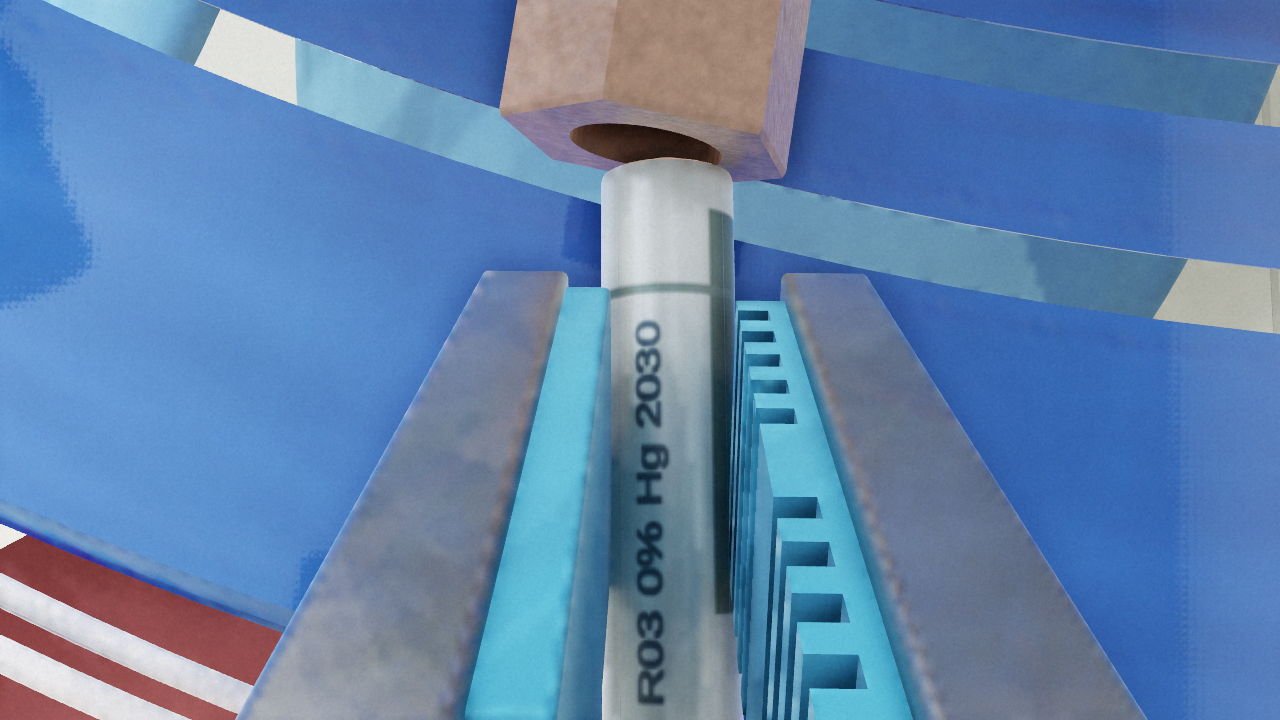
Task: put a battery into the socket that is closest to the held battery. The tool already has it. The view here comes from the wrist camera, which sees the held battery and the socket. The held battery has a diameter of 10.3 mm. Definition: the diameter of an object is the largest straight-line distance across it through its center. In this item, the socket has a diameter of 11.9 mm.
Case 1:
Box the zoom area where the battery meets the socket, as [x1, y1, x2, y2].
[360, 120, 960, 720]
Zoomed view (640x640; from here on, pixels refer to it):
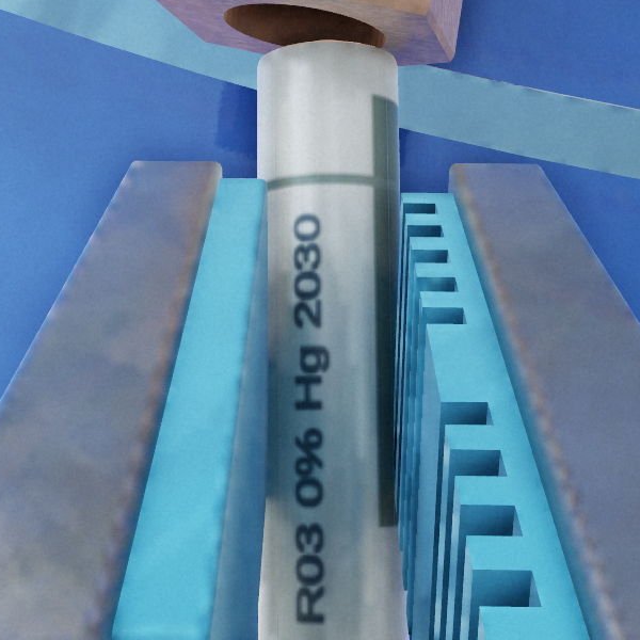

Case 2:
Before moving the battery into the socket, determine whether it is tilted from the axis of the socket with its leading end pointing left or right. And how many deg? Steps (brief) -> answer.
Leading end at [327, 46]
30 mm back along its center line: [331, 459]
If it were straight, that would be at [264, 453]
The difference has a component of 66.6 px right
At about 14.13 px/mm, that's 66.6 / 14.13 = 4.7 mm
Its back end leans asin(4.7 / 30) = 9° that way, so its leading end points left
=> left, 9°

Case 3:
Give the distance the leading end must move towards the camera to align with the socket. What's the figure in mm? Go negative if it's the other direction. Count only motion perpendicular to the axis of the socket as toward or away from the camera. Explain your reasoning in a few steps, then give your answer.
Leading end at [327, 46], socket at [305, 29]
Gap along the axis ≈ 0.5 mm
Pushed straight in, it lands at [328, 39]
Its miss has a component of 6.2 px farther from the camera
Scale that way ≈ 3.54 px/mm
Offset = 6.2 / 3.54 = 1.8 mm
=> 1.8

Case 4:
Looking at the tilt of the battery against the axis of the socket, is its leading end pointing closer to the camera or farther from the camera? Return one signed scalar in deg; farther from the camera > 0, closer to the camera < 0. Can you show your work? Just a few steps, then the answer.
If it were straight, the battery would be seen about 76° from end-on
It's seen about 72° from end-on
Its back end leans 76 - 72 = 4° closer to the camera, so its leading end points farther from the camera
=> 4
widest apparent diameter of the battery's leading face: 138 px
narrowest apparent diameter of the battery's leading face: 44 px
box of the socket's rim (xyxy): [224, 3, 386, 53]
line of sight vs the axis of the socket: 75°
